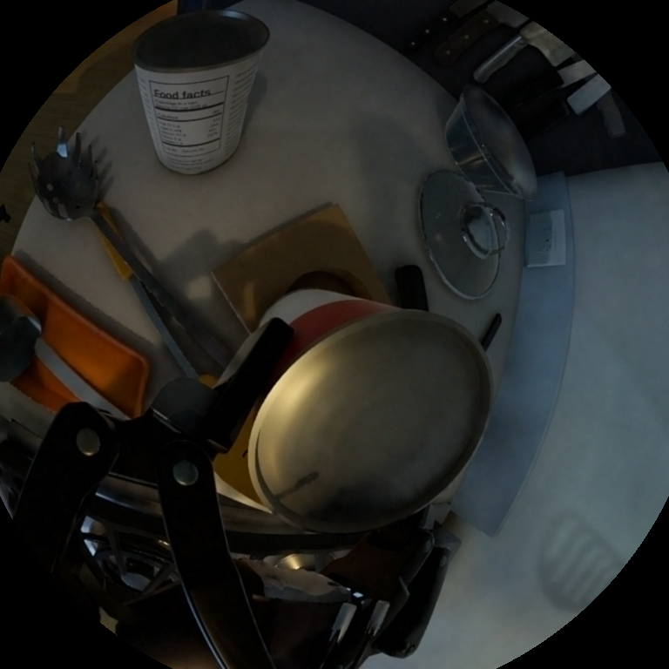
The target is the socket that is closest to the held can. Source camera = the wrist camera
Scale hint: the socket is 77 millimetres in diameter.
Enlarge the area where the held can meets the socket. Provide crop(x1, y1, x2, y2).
crop(90, 220, 490, 620)
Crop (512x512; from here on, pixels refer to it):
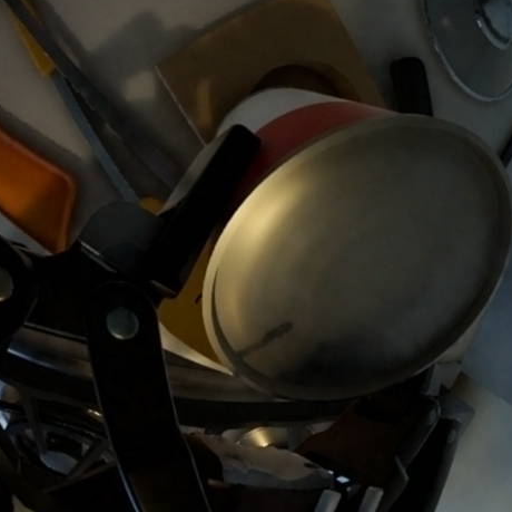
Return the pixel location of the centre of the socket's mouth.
x=308, y=127
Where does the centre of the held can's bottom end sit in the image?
x=284, y=160
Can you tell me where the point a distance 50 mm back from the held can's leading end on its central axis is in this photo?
x=311, y=195
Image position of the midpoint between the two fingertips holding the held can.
x=354, y=207
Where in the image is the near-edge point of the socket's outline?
x=242, y=113
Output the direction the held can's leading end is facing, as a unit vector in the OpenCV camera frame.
[-0.27, -0.22, 0.94]
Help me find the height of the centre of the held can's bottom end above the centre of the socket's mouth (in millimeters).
11.6 mm
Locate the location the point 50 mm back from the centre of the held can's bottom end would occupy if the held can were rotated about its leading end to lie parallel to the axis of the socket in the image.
x=330, y=177
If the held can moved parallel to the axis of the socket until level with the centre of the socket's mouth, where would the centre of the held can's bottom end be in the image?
x=277, y=158
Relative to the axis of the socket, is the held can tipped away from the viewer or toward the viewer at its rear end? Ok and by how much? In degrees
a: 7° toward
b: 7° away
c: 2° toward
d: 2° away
a
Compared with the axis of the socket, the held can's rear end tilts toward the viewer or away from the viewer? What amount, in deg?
Toward, 7°
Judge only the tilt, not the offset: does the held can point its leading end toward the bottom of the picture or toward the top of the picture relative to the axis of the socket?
Up
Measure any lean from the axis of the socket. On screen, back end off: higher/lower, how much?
Lower, 9°
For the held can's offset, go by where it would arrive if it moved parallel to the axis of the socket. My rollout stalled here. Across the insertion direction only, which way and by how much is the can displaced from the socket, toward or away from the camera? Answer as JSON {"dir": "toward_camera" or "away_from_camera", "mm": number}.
{"dir": "toward_camera", "mm": 14.6}
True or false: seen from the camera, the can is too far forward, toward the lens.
True
